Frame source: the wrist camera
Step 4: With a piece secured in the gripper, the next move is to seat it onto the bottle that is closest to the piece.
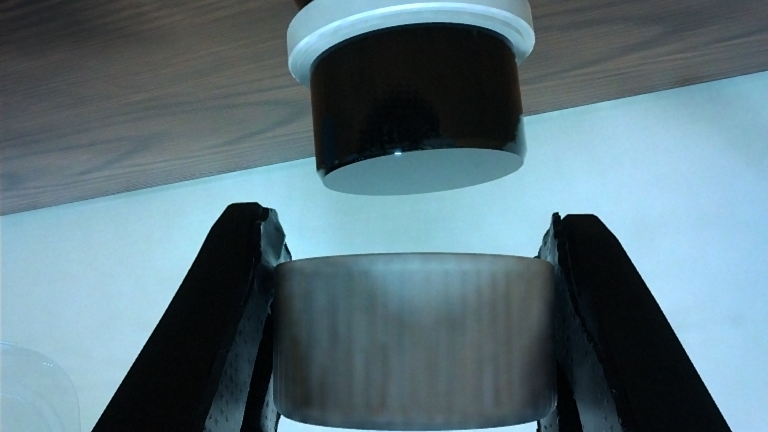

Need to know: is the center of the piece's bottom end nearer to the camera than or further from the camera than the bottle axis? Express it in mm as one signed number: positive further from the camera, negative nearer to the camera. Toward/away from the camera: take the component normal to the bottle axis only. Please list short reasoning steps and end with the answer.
Leading end at (412, 267), bottle at (422, 175)
Gap along the axis ≈ 11.2 mm
Pushed straight on, it lands at (403, 168)
Its miss has a component of 8.2 px nearer to the camera
Scale that way ≈ 1.86 px/mm
Offset = 8.2 / 1.86 = 4.4 mm
Answer: -4.4
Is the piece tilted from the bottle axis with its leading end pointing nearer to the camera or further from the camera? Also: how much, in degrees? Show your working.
If it were straight, the piece would be seen about 85° from end-on
It's seen about 85° from end-on
Its back end leans 85 - 85 = 0°
Answer: 0°
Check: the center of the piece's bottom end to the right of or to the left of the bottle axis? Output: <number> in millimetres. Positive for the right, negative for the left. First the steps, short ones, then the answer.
Leading end at (412, 267), bottle at (422, 175)
Gap along the axis ≈ 11.2 mm
Pushed straight on, it lands at (403, 168)
Its miss has a component of 18.8 px to the left
Scale that way ≈ 8.61 px/mm
Offset = 18.8 / 8.61 = 2.2 mm
Answer: -2.2
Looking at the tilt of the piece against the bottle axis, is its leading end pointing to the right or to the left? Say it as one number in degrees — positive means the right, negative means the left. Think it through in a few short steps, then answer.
Leading end at (412, 267)
10 mm back along its center line: (413, 359)
If it were straight, that would be at (421, 359)
The difference has a component of 7.6 px to the left
At about 9.24 px/mm, that's 7.6 / 9.24 = 0.8 mm
Its back end leans asin(0.8 / 10) = 5° that way, so its leading end points to the right
Answer: +5
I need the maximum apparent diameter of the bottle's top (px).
212
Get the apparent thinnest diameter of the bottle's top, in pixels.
45
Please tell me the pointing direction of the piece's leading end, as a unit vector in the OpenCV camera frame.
[-0.01, -0.99, 0.17]
